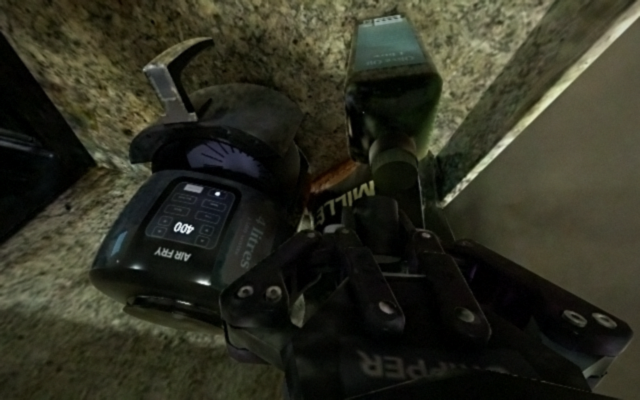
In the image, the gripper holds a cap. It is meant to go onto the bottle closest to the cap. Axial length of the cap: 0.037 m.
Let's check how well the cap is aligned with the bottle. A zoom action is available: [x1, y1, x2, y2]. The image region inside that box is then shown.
[310, 120, 460, 270]
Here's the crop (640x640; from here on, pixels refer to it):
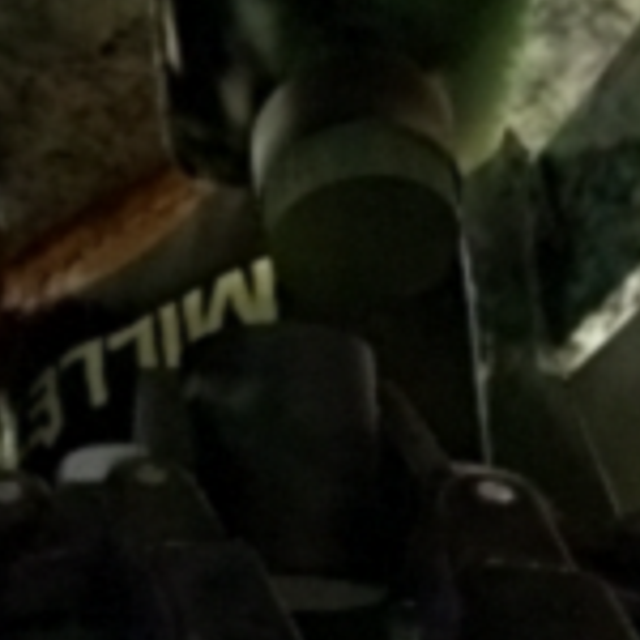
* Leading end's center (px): (272, 361)
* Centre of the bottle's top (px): (362, 247)
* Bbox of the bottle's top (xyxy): [268, 174, 461, 310]
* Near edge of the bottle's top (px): (361, 174)
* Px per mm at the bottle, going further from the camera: 4.9
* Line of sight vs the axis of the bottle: 43°
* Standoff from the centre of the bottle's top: 6 mm
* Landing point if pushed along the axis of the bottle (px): (272, 336)
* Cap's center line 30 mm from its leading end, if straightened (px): (276, 520)
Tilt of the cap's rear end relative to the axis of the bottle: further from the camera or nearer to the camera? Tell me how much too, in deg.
Further, 18°
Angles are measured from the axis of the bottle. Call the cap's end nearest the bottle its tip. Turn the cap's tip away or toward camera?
away
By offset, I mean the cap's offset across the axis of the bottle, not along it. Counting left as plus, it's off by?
15 mm
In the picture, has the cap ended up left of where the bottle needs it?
Yes
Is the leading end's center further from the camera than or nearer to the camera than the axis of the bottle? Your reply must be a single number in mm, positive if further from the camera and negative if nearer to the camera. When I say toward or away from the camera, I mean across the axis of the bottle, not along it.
+18
